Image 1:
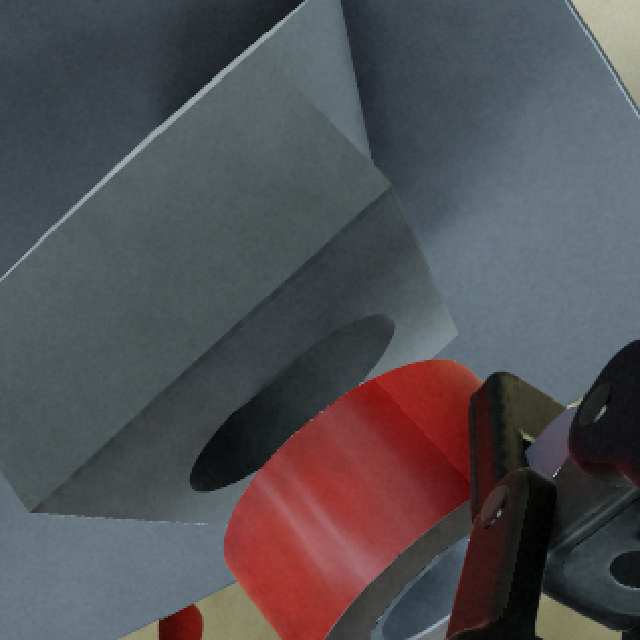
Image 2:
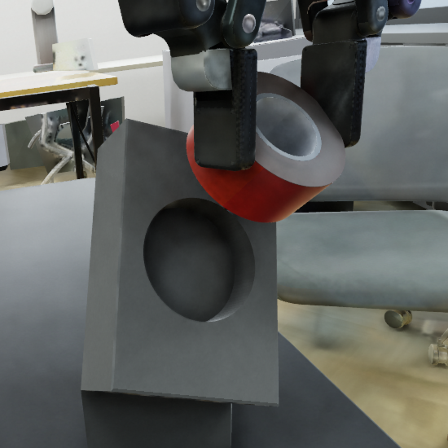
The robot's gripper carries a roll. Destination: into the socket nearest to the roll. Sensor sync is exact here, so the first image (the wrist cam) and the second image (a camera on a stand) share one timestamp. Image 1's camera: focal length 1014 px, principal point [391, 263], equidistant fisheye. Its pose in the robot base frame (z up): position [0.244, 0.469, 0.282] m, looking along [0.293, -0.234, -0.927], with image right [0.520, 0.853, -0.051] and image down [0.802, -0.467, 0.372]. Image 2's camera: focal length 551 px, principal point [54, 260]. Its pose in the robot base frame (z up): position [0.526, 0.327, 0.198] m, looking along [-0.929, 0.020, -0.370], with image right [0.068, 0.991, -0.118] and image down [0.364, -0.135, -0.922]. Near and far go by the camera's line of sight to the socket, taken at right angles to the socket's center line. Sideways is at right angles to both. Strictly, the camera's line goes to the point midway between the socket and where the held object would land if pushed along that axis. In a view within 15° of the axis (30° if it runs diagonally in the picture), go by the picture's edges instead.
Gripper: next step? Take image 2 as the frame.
Swing the roll's back end 12 deg down in the image and 9 deg toward the camera, pivoting on its leading end. Shift the roll 2.58 cm down in the image and 2.02 cm toward the camera. Then slide it straight in.
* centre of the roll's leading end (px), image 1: [356, 477]
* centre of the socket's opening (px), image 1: [295, 406]
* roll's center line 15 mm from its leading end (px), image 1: [412, 542]
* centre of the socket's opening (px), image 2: [201, 258]
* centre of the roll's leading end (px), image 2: [243, 166]
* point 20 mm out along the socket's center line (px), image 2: [229, 247]
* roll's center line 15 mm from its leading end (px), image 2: [268, 142]
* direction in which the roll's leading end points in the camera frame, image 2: [-0.32, 0.45, 0.84]
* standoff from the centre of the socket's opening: 2.45 cm
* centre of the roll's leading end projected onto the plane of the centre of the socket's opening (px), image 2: [209, 186]
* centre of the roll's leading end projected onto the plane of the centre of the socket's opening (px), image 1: [263, 369]
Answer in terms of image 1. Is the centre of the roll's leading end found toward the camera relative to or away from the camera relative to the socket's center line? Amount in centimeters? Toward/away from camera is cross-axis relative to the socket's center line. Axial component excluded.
3.27 cm toward
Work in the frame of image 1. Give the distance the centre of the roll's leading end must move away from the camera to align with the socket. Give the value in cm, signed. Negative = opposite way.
3.27
